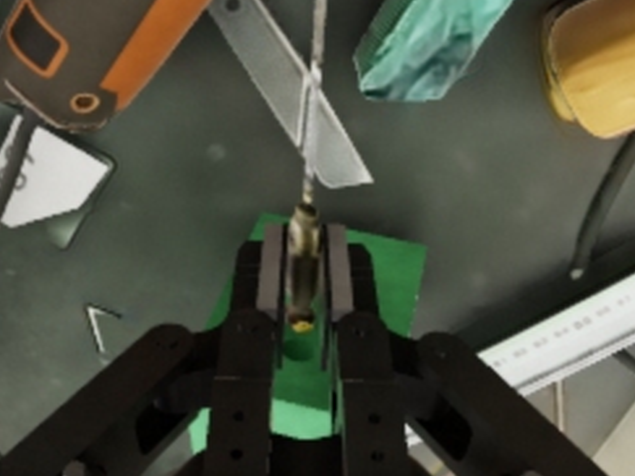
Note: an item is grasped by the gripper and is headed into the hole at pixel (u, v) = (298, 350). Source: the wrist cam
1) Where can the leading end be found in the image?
[299, 324]
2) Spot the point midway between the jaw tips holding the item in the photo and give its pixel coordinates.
[303, 264]
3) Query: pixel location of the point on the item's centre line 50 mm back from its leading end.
[306, 209]
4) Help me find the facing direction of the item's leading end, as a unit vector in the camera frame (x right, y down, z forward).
[-0.06, 0.67, 0.74]
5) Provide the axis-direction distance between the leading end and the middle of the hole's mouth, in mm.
1.0 mm
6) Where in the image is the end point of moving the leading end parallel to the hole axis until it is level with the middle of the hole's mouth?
[299, 326]
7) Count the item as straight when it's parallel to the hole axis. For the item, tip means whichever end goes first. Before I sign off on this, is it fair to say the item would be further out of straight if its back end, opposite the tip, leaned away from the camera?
No
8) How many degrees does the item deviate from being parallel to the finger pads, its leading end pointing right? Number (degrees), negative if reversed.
0
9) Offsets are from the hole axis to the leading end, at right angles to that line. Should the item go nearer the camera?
Yes
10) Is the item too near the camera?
No
